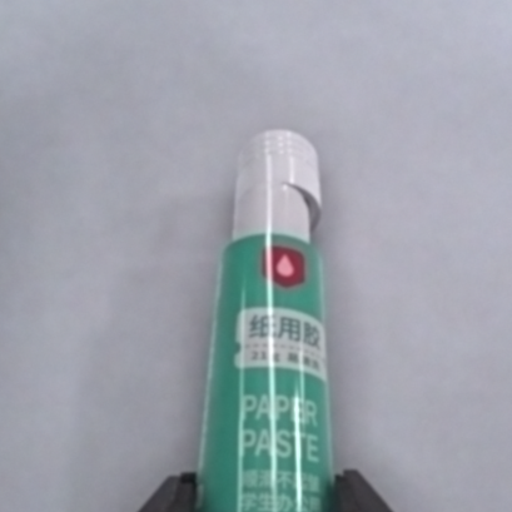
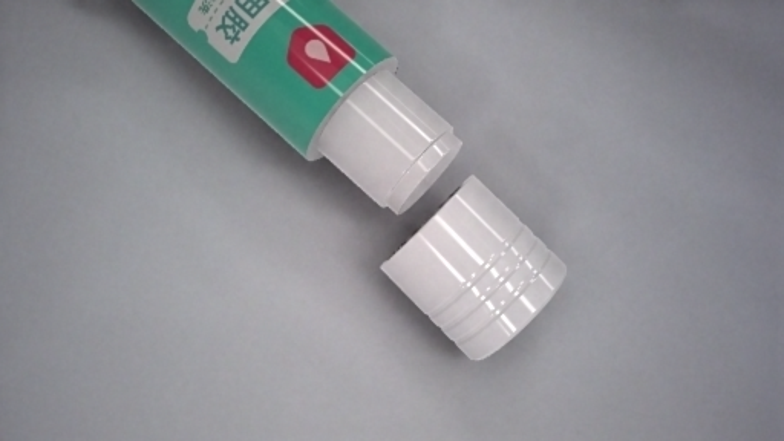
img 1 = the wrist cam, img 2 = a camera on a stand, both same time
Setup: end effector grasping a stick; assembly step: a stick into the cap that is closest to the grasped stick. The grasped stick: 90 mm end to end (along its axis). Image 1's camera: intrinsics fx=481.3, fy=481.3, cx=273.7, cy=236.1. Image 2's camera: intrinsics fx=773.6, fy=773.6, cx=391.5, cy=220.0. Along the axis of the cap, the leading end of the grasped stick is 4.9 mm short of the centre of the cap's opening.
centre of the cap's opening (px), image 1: (277, 215)
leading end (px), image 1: (271, 204)
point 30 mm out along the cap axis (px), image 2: (315, 110)
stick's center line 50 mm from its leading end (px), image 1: (267, 387)
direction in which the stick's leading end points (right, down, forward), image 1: [0.02, -0.80, 0.60]
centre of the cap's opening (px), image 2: (426, 220)
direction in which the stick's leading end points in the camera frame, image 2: [0.74, 0.67, -0.11]
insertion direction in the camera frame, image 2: [0.71, 0.71, -0.01]
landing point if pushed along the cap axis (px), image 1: (272, 192)
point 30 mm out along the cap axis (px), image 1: (277, 300)
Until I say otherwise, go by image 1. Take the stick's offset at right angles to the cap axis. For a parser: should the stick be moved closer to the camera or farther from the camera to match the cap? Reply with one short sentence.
It should be moved farther from the camera.
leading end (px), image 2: (430, 179)
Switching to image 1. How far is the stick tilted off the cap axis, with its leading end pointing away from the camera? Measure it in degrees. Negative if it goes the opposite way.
-6.3
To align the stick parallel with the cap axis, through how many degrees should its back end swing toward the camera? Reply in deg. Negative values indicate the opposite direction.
6.3
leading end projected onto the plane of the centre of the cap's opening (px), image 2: (449, 198)
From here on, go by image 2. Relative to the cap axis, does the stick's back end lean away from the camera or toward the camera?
away
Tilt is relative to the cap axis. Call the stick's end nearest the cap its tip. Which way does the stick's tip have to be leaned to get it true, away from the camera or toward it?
Away
